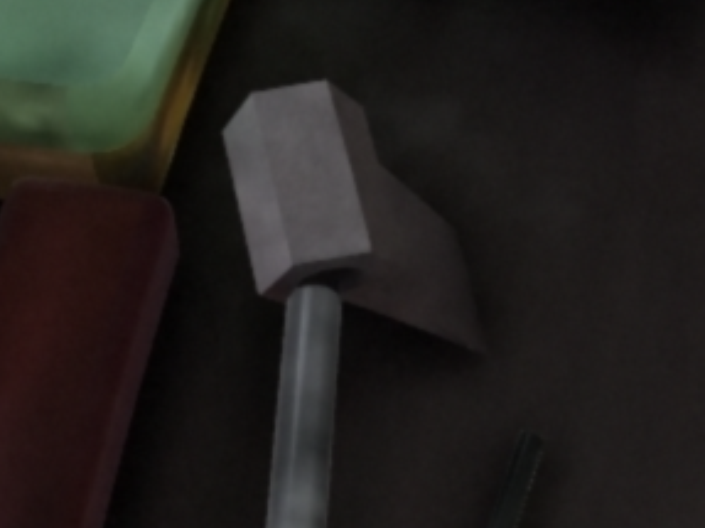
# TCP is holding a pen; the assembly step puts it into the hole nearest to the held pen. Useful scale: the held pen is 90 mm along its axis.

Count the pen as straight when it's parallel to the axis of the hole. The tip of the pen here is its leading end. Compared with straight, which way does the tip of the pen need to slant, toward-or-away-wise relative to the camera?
Toward the camera
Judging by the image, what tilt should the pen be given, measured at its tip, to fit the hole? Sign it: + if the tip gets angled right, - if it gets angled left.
-13°
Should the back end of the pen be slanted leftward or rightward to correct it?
It should be slanted rightward.
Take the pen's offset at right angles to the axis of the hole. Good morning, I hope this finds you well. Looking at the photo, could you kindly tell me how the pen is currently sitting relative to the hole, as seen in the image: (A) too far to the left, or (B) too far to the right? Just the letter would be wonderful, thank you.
A
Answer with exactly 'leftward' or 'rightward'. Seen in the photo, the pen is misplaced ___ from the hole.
leftward
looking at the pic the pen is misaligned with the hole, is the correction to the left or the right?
to the right
